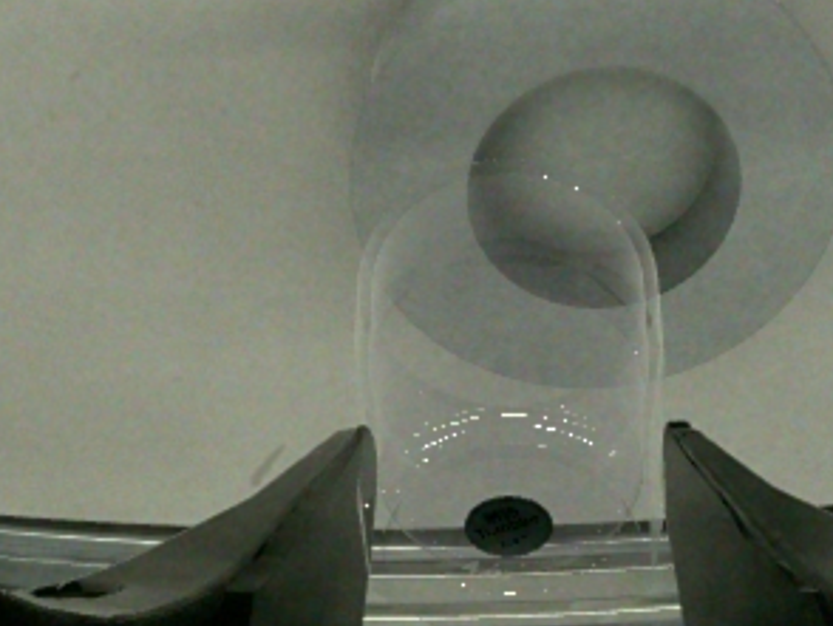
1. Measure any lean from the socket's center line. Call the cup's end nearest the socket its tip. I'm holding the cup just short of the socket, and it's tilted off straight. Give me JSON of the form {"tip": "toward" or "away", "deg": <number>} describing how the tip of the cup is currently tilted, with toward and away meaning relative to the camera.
{"tip": "away", "deg": 4}

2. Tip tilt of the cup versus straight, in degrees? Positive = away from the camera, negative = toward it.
+4°

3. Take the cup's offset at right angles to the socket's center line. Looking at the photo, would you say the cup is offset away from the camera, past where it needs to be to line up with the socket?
Yes

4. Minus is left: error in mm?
-24.5 mm

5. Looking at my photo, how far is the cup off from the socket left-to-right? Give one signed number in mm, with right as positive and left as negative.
-24.5 mm
